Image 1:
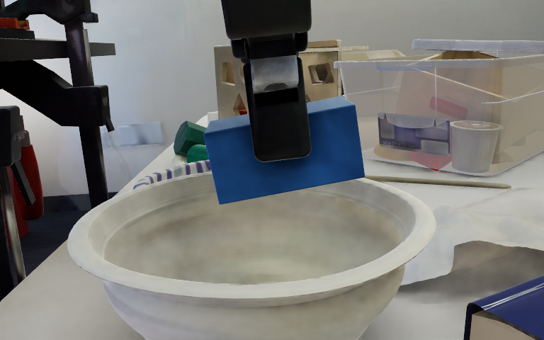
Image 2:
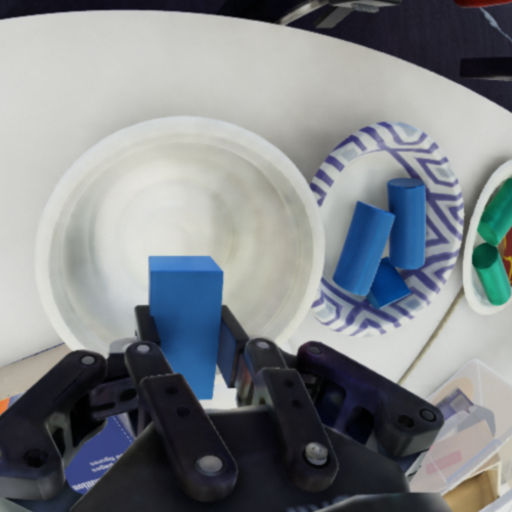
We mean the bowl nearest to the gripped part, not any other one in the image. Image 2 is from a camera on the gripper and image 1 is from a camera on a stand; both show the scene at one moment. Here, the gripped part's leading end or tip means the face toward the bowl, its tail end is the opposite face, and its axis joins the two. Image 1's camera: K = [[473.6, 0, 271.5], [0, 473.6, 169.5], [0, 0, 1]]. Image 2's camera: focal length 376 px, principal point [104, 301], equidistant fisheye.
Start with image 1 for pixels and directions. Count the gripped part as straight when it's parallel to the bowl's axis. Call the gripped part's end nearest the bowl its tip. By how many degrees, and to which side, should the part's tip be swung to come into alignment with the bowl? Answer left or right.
8.2 degrees, left
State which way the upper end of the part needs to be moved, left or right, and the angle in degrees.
Right, 8.2 degrees
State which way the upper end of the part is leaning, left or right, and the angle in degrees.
Left, 8.2 degrees
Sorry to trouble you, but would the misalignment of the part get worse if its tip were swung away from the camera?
Yes
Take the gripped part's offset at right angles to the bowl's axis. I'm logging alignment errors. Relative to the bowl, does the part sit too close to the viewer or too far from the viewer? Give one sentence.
It sits too close to the viewer.
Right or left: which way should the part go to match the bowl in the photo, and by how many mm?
Left, 16.4 mm
